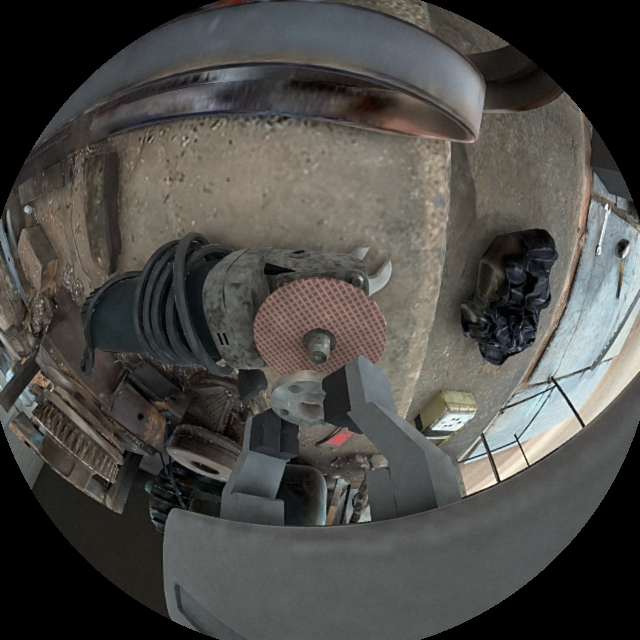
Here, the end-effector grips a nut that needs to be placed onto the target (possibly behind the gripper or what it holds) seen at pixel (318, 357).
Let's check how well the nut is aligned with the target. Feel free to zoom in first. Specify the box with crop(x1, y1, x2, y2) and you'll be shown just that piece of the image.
crop(250, 330, 370, 450)
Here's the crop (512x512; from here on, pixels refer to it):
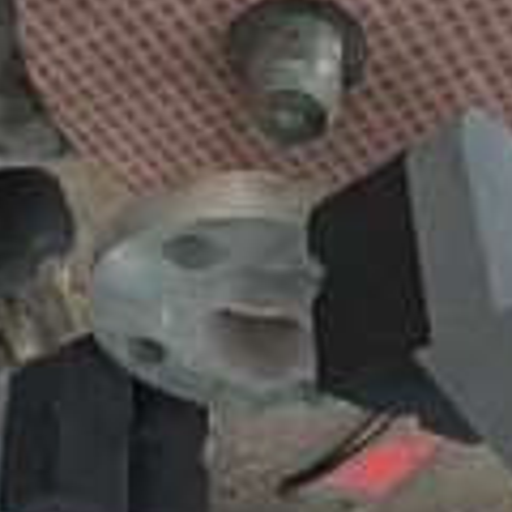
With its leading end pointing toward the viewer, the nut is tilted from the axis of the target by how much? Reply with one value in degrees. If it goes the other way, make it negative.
+1
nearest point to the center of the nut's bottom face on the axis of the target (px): [279, 260]
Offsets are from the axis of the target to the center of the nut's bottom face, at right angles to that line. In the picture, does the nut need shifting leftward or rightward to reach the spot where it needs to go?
It needs shifting rightward.
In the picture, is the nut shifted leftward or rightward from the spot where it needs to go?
It's shifted leftward.
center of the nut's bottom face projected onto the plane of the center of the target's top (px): [273, 142]
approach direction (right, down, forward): [0.05, -0.54, 0.84]
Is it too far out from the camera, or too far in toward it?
Too far out from the camera, 4 mm.
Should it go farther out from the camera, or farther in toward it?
Farther in toward the camera, 4 mm.
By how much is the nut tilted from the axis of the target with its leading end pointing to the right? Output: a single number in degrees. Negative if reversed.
0
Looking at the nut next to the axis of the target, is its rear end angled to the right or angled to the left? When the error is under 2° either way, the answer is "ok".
ok
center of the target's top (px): [290, 117]
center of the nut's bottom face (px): [259, 284]
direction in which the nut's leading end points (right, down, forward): [0.05, -0.55, 0.83]
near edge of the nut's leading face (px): [268, 171]
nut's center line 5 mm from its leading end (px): [254, 329]
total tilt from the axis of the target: 1°
